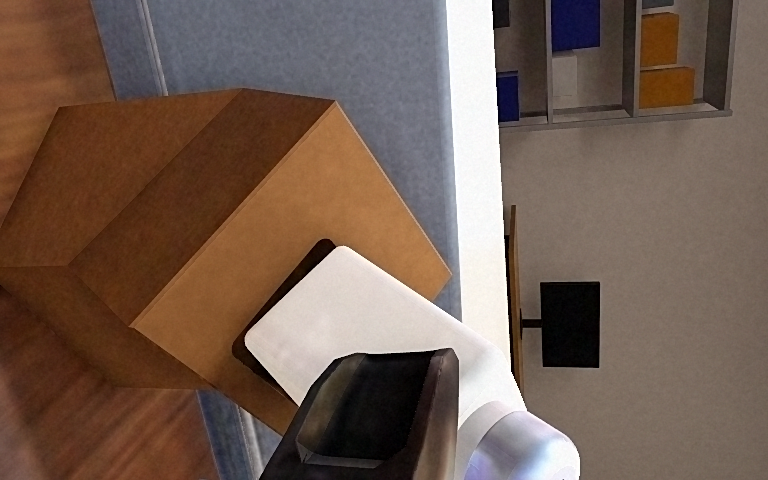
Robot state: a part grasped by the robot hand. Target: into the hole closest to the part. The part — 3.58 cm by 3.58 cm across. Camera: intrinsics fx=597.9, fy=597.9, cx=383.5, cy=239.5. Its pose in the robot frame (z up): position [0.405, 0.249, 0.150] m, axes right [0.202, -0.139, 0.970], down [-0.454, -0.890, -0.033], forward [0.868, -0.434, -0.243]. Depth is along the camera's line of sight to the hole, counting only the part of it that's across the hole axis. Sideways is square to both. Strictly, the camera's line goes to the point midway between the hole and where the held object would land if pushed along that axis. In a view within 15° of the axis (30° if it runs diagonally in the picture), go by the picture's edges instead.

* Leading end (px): (320, 327)
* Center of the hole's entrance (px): (317, 329)
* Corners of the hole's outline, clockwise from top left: (324, 232), (391, 312), (311, 418), (225, 350)
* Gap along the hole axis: 1.0 mm
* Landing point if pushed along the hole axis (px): (318, 326)
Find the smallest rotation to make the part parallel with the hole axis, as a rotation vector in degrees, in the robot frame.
[-2, 2, -1]
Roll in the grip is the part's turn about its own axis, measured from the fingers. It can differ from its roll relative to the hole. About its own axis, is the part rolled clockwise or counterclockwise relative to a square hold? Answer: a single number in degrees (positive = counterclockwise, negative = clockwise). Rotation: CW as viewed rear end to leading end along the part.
-4
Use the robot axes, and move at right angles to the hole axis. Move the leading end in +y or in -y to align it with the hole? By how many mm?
-y, 0.7 mm
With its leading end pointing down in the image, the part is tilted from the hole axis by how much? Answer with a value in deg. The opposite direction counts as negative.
-3
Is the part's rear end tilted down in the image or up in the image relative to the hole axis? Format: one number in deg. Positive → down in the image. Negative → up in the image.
3
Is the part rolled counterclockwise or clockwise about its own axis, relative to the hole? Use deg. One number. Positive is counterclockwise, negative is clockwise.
-6
